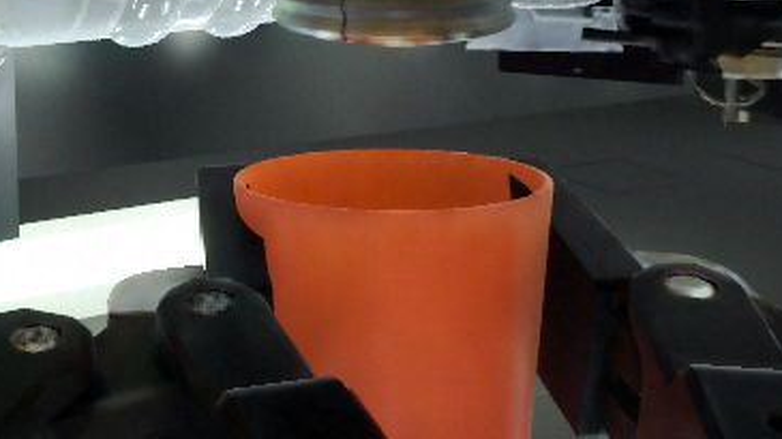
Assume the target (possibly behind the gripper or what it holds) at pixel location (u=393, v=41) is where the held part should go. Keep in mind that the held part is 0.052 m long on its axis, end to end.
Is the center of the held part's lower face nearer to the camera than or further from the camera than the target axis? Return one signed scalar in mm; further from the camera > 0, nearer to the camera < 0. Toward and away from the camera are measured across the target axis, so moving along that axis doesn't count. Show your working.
Leading end at x=388, y=173, target at x=393, y=41
Gap along the axis ≈ 17.1 mm
Pushed straight on, it lands at x=390, y=43
Its miss has a component of 2.4 px nearer to the camera
Scale that way ≈ 1.23 px/mm
Offset = 2.4 / 1.23 = 2.0 mm
Answer: -2.0

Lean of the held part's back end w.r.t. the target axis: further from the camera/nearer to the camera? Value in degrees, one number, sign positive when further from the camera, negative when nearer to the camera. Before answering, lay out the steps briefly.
Leading end at x=388, y=173
30 mm back along its center line: x=395, y=396
If it were straight, that would be at x=385, y=388
The difference has a component of 8.0 px nearer to the camera
At about 3.39 px/mm, that's 8.0 / 3.39 = 2.4 mm
Its back end leans asin(2.4 / 30) = 5° that way, so its leading end points further from the camera
Answer: -5

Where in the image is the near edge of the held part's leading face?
x=387, y=207
